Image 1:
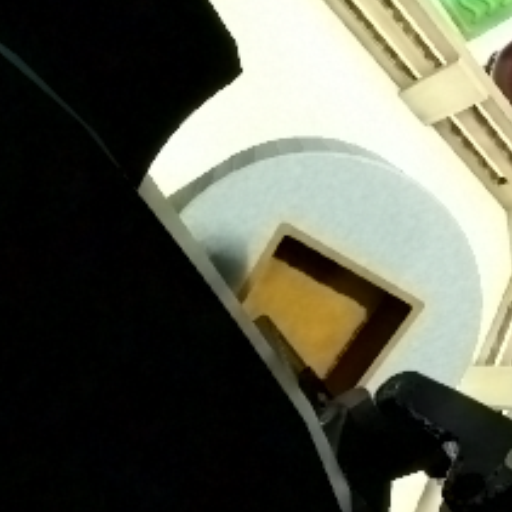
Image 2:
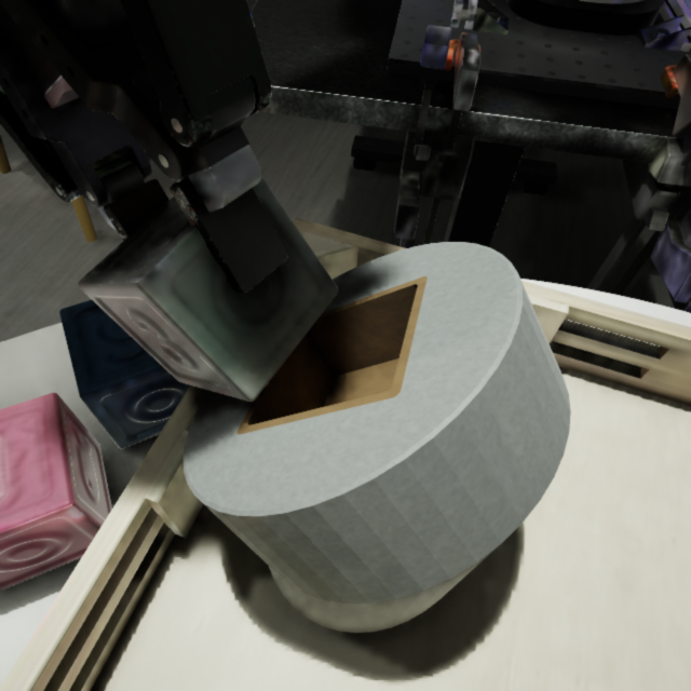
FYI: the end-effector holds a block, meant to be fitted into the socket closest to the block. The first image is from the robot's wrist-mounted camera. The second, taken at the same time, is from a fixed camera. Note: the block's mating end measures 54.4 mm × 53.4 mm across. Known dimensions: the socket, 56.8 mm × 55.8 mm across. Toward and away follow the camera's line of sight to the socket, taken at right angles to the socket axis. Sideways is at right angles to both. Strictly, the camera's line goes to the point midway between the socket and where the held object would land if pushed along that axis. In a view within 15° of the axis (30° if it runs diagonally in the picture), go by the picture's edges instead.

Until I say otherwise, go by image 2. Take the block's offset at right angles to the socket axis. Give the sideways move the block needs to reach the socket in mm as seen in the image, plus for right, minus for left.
+20.2 mm

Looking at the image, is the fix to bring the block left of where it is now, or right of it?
The fix is to bring it right.

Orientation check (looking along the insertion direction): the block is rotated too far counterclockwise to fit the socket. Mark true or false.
False

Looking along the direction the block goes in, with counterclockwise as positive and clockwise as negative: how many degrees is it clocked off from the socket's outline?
-25°

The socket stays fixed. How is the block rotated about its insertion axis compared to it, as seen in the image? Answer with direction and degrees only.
clockwise 25 degrees

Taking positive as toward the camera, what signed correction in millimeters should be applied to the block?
+27.5 mm

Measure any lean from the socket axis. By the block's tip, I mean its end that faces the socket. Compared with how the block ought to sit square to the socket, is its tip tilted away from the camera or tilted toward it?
Away from the camera
